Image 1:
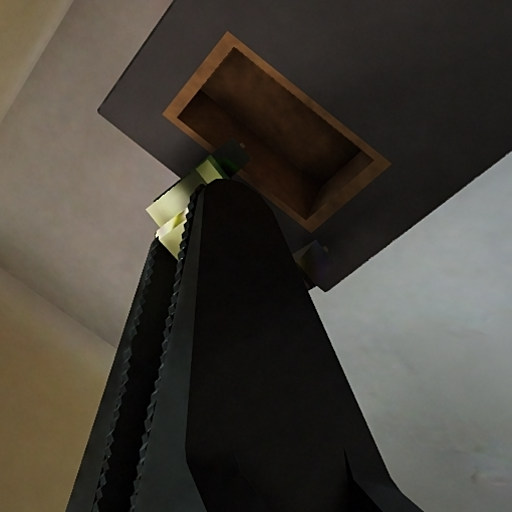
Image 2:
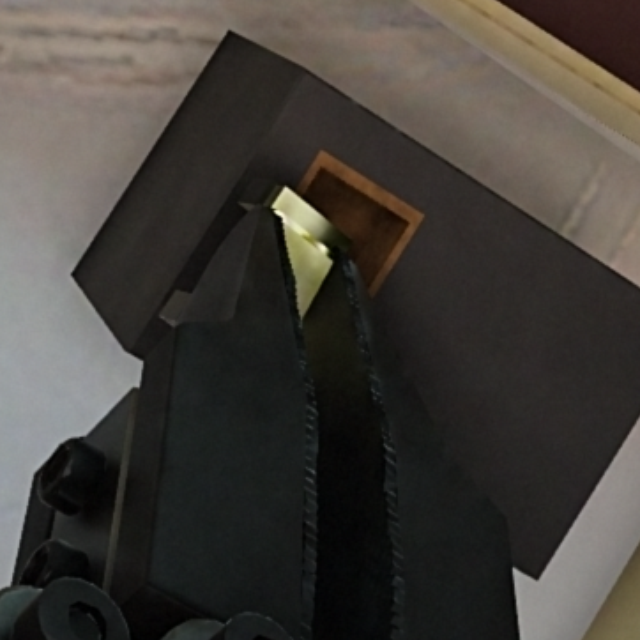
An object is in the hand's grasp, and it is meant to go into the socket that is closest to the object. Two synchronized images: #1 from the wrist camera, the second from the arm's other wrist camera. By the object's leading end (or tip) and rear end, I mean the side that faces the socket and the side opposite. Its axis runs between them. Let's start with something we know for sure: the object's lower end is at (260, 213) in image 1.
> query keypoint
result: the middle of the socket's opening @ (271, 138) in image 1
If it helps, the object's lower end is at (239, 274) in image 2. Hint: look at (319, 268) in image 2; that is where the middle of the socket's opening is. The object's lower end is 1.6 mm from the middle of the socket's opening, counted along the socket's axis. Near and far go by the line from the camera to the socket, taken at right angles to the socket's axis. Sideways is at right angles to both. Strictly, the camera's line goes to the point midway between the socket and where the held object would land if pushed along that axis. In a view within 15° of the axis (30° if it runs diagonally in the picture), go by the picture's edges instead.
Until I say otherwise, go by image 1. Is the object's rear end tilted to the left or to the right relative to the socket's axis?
Left
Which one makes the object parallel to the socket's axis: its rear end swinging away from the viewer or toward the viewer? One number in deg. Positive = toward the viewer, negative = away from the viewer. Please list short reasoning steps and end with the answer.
Leading end at (260, 213)
10 mm back along its center line: (211, 261)
If it were straight, that would be at (226, 275)
The difference has a component of 3.4 px toward the viewer
At about 6.91 px/mm, that's 3.4 / 6.91 = 0.5 mm
Its rear end leans asin(0.5 / 10) = 3° that way, so its leading end points away from the viewer
=> -3
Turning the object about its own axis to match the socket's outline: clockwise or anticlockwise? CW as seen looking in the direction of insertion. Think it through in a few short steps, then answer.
Across its leading end, its midline runs from (218, 161) to (302, 265)
Matched to the socket, that would run from (213, 165) to (307, 261)
So it's rolled about 7° clockwise
=> Anticlockwise
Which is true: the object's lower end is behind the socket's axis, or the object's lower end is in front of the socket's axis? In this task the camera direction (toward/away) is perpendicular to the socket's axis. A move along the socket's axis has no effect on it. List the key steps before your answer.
Image 1: leading end at (260, 213), socket at (271, 138)
Image 2: leading end at (239, 274), socket at (319, 268)
Let g be the gap along the axis, d the offset away from image 1's camera, and s the offset to the right in image 1
s ≈ 2.8 mm
In image 1 it looks 7.5 mm out along the axis: 0.62 g + 0.78 d - 0.02 s = 7.5
In image 2 it looks -5.8 mm out along the axis: 0.41 g - 0.86 d + 0.3 s = -5.8
Solving: g = 1.5 mm, d = 8.5 mm
=> Behind
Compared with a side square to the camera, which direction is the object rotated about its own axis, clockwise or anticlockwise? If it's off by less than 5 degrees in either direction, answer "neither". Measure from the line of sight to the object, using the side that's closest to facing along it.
Clockwise
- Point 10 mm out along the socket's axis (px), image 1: (237, 195)
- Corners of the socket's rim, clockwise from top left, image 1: (233, 46), (374, 160), (306, 220), (176, 117)
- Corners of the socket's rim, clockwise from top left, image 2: (321, 166), (410, 222), (318, 369), (226, 316)
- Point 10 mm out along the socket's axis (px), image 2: (352, 295)
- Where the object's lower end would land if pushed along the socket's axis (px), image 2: (234, 270)
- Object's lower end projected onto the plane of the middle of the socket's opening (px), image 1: (265, 204)
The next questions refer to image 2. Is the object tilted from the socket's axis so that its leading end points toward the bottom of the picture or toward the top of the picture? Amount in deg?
Down, 9 degrees
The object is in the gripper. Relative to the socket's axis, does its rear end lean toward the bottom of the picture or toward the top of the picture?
Up
